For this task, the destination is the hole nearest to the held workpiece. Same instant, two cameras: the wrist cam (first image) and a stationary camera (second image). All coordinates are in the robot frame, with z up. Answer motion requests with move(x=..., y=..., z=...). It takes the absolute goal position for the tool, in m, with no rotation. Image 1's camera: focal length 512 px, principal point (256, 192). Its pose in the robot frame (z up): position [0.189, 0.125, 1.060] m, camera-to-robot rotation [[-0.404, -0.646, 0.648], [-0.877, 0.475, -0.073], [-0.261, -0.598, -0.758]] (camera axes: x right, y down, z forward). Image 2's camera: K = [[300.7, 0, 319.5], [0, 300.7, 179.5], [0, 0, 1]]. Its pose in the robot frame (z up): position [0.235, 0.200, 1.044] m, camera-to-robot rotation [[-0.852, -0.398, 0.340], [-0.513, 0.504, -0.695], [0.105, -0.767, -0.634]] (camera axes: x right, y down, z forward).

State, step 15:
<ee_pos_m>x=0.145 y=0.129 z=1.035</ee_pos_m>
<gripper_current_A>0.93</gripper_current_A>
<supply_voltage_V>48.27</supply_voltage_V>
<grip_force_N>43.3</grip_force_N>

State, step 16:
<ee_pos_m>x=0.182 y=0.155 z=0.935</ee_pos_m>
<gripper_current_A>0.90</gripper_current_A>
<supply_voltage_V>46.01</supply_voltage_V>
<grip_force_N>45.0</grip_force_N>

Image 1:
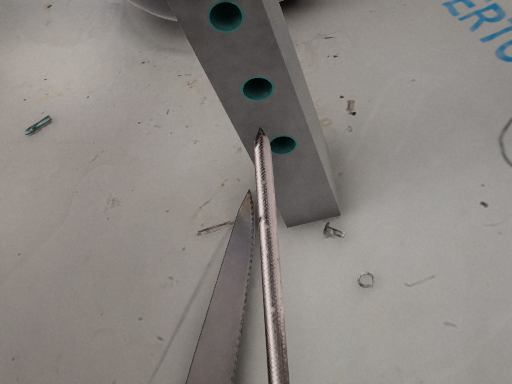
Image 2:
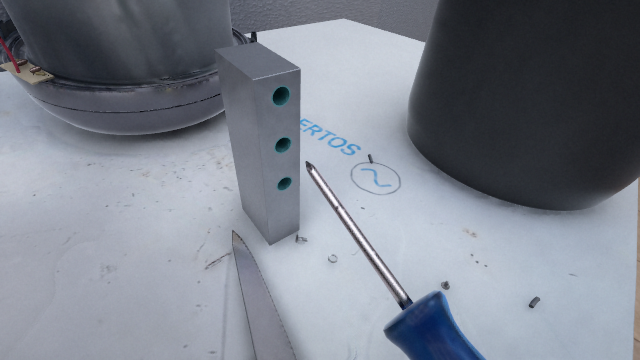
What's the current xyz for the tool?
x=0.182 y=0.155 z=0.935
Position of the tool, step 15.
x=0.145 y=0.129 z=1.035
